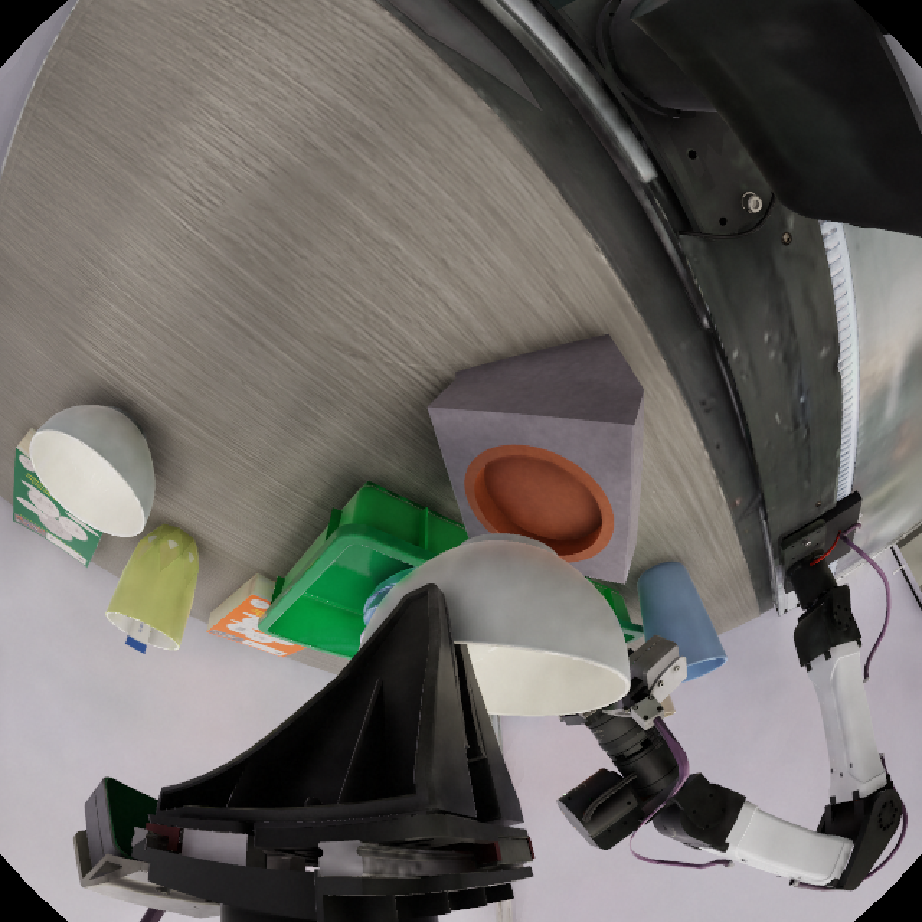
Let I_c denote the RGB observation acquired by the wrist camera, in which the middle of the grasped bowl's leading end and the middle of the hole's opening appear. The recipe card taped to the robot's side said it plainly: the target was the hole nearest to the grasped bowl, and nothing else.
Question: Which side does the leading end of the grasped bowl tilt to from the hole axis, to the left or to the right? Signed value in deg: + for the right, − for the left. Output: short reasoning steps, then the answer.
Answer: Leading end at [507, 563]
50 mm back along its center line: [494, 655]
If it were straight, that would be at [461, 644]
The difference has a component of 34.5 px to the right
At about 2.19 px/mm, that's 34.5 / 2.19 = 15.8 mm
Its rear end leans asin(15.8 / 50) = 18° that way, so its leading end points to the left
=> -18

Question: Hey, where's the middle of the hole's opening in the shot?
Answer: [535, 510]

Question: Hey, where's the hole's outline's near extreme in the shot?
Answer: [558, 465]

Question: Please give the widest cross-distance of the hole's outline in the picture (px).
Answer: 136 px

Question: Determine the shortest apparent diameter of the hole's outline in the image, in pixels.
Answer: 88 px

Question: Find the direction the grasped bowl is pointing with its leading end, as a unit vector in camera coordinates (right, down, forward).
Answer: [0.17, -0.70, 0.70]

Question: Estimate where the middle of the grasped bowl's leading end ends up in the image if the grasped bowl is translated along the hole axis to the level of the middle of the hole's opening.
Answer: [535, 510]

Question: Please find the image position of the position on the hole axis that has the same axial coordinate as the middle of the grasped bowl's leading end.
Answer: [507, 563]
